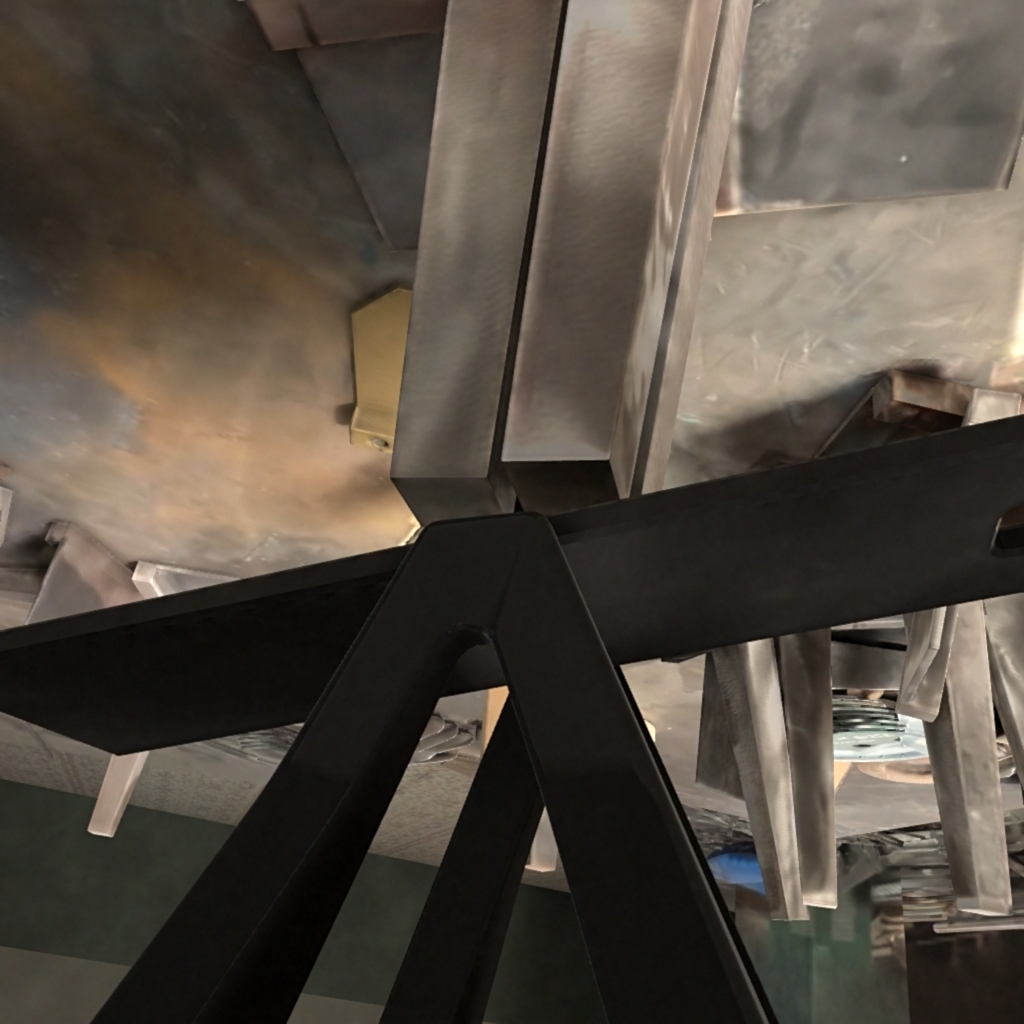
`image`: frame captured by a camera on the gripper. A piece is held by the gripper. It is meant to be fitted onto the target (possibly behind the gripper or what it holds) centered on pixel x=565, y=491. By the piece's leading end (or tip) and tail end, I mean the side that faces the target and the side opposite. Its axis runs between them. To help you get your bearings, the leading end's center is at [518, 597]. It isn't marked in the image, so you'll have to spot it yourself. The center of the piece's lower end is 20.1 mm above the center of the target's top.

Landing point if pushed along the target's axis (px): [537, 472]
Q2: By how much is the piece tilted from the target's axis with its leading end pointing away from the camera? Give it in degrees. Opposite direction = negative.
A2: 3
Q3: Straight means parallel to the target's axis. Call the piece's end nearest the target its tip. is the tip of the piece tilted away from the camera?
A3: yes
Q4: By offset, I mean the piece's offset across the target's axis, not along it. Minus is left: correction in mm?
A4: 4.4 mm
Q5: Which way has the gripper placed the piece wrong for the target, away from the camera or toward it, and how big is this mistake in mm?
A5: Toward the camera, 4.2 mm.
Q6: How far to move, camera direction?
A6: 4.2 mm away from the camera.
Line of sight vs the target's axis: 60 deg
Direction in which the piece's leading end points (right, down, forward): [-0.09, -0.85, 0.51]
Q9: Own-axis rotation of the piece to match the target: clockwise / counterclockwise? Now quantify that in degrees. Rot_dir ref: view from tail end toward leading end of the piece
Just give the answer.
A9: Clockwise, 1 deg
